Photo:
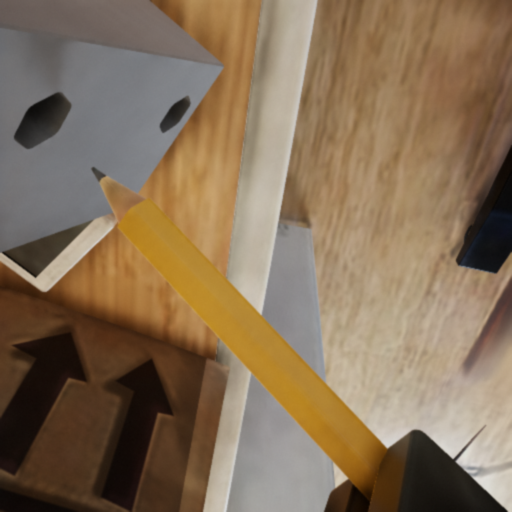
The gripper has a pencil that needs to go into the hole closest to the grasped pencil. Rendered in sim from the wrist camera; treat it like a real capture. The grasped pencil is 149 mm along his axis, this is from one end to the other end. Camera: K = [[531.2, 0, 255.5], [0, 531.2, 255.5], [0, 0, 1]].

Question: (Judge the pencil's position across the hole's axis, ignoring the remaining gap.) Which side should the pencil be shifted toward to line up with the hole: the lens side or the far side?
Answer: the lens side
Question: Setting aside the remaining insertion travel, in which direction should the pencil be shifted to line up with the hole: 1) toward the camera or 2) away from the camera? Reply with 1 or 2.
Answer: 1
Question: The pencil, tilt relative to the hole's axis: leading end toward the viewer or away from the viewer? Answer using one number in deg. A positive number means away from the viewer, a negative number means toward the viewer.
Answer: 7
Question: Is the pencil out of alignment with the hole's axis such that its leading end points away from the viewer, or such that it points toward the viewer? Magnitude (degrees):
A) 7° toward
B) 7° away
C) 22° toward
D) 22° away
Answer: B
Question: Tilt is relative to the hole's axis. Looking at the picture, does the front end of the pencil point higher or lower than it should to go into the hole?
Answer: higher
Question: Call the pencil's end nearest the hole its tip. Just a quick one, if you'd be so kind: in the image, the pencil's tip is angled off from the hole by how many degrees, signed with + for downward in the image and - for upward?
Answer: -5°
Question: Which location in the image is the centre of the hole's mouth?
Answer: [43, 121]
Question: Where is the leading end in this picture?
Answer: [92, 167]
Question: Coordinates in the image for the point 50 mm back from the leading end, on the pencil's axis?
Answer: [293, 384]
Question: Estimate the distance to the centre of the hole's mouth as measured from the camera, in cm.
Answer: 9.8 cm
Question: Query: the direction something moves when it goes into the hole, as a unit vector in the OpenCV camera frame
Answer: [-0.75, -0.66, 0.05]
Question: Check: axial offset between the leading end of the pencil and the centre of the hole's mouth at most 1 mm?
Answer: No
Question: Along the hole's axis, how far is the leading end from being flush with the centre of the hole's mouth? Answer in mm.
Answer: 9.8 mm
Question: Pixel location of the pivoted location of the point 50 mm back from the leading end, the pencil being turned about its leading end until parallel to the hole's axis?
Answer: [310, 361]
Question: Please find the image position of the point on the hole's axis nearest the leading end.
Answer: [87, 159]
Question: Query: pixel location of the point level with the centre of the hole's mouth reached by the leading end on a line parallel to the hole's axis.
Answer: [50, 130]
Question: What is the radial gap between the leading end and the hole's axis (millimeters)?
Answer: 4.0 mm
